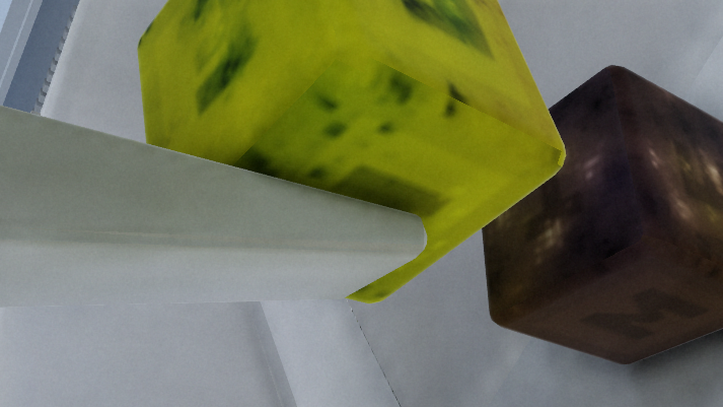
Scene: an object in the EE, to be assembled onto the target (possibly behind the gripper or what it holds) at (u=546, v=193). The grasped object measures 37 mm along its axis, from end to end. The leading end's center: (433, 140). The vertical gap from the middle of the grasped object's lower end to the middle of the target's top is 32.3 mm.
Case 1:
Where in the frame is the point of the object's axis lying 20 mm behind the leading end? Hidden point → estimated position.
(326, 93)
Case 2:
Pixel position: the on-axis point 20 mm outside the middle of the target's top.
(455, 155)
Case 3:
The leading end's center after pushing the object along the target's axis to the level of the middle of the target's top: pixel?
(593, 208)
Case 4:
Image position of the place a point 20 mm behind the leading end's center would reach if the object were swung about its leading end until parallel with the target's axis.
(312, 88)
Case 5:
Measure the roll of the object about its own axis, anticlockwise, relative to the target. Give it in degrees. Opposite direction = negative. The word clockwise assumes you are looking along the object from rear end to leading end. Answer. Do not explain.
10
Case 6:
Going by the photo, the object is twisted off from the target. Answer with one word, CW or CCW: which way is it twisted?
CCW
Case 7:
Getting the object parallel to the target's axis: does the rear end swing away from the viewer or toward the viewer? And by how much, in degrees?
11° away
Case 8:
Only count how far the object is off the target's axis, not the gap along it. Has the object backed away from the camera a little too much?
No
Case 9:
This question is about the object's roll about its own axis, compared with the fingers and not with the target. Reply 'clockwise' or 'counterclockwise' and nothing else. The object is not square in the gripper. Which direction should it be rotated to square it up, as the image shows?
clockwise
